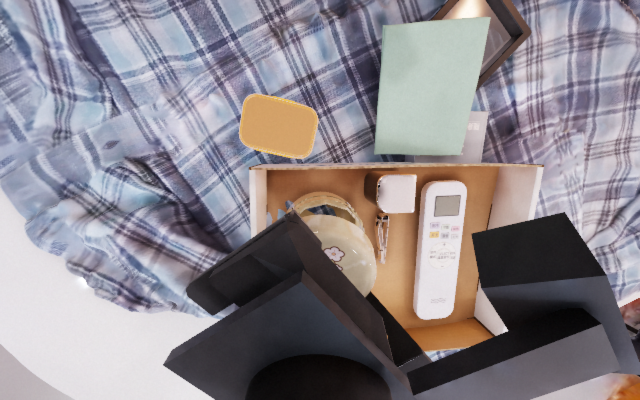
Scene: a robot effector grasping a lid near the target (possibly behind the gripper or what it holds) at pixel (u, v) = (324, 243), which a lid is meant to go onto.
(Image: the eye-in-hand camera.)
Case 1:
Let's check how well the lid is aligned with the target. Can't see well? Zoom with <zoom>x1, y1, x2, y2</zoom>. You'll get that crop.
<zoom>230, 130, 420, 320</zoom>
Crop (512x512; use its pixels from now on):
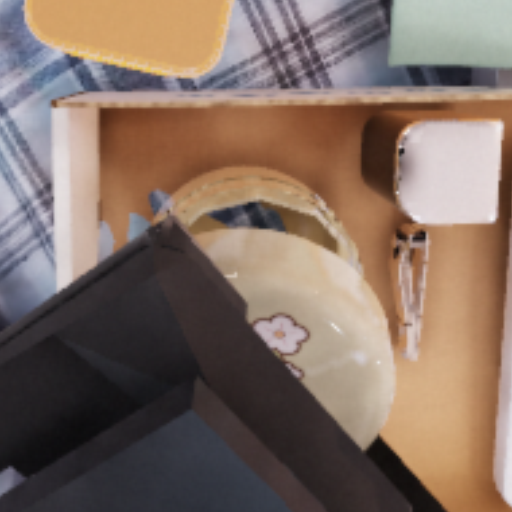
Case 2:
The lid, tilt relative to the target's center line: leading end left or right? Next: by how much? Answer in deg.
14 degrees right
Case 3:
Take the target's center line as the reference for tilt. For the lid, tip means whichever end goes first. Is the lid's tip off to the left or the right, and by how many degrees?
The right, 14°
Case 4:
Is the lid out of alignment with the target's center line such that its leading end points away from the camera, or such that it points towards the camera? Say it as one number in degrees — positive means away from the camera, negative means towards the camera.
-12
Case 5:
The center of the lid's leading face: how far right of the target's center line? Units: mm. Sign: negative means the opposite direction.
-4
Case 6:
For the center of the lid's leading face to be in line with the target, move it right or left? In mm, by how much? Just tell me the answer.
4 mm right
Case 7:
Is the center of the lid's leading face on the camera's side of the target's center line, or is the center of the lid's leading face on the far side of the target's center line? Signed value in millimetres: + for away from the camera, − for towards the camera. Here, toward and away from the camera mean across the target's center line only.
3
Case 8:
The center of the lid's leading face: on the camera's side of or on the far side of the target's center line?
far side
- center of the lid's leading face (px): (251, 345)
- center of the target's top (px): (254, 306)
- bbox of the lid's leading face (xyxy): [118, 228, 389, 442]
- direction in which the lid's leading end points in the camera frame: [0.10, -0.45, 0.89]
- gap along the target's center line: 19 mm
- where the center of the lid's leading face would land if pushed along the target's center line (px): (245, 316)
